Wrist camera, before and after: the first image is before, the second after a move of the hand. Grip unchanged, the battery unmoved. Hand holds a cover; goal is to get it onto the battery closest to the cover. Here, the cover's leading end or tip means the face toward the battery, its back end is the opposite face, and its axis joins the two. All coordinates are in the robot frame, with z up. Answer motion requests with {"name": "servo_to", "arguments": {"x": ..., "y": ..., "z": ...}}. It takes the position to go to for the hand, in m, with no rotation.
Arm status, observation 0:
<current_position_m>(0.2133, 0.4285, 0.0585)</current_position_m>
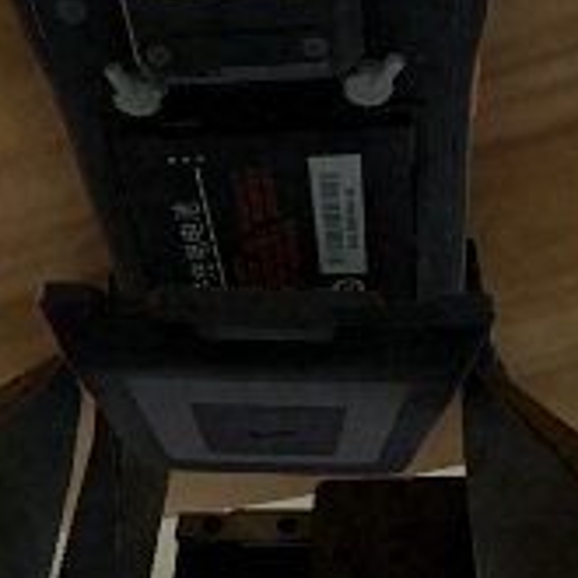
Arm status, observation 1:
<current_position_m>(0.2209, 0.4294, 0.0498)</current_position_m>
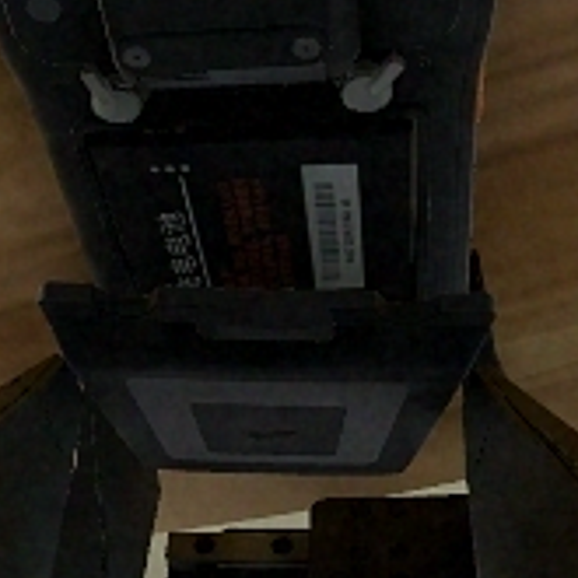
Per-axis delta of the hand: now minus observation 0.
(0.0076, 0.0009, -0.0087)

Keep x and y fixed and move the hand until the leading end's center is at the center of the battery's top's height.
{"name": "servo_to", "arguments": {"x": 0.2209, "y": 0.4294, "z": 0.0314}}

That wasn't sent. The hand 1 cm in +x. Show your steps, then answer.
Now at (0.2209, 0.4294, 0.0498)
Move by (0.0100, 0.0000, 0.0000)
x: 0.2209 + 0.0100 = 0.2309
y: 0.4294 + 0.0000 = 0.4294
z: 0.0498 + 0.0000 = 0.0498
Answer: {"name": "servo_to", "arguments": {"x": 0.2309, "y": 0.4294, "z": 0.0498}}
